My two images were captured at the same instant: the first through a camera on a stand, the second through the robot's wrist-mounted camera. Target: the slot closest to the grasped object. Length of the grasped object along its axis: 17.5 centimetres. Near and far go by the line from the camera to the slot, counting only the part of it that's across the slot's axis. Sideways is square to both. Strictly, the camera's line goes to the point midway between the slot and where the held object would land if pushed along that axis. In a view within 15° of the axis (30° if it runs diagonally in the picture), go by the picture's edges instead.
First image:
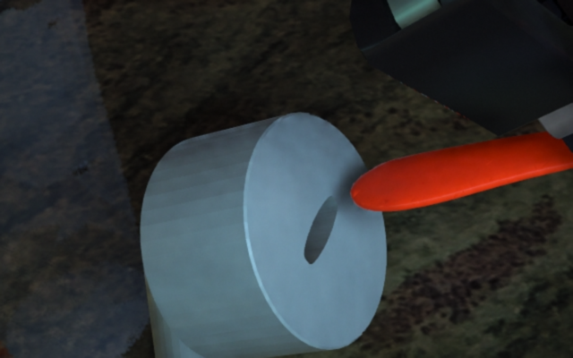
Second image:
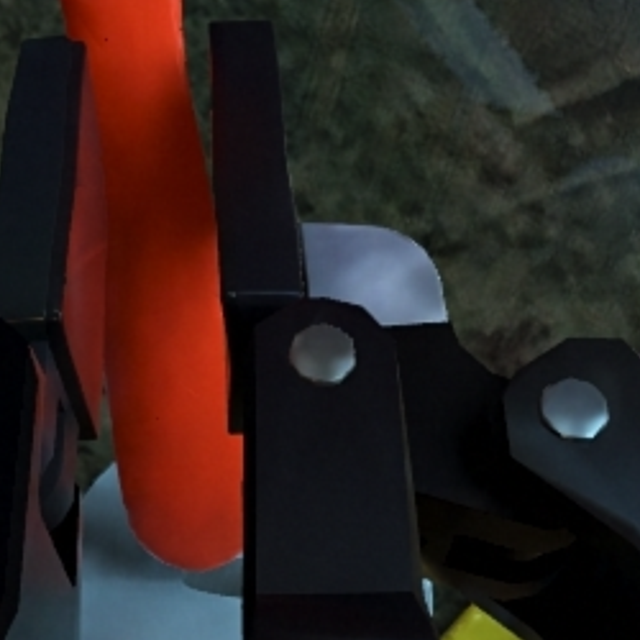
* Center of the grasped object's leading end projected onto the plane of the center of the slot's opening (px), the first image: [328, 197]
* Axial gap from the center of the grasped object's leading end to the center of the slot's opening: 7.2 mm
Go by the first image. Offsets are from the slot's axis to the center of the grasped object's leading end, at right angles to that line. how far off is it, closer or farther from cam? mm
farther, 6.1 mm
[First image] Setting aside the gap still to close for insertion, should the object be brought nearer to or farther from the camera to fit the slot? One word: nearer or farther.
nearer
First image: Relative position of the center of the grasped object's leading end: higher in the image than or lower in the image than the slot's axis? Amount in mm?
Higher, 8.0 mm
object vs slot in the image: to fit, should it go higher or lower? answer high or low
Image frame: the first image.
low
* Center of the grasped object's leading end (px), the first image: [350, 193]
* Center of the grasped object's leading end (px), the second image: [200, 567]
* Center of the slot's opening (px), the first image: [321, 229]
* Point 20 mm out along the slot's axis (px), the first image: [384, 217]
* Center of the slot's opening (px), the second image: [251, 578]
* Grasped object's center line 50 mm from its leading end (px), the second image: [167, 309]
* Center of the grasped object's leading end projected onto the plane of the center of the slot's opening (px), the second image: [193, 588]
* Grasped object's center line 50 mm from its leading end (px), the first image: [536, 155]
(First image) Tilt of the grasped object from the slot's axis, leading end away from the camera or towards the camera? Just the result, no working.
Towards
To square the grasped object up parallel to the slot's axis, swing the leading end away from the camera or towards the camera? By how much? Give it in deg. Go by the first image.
Away, 18 degrees
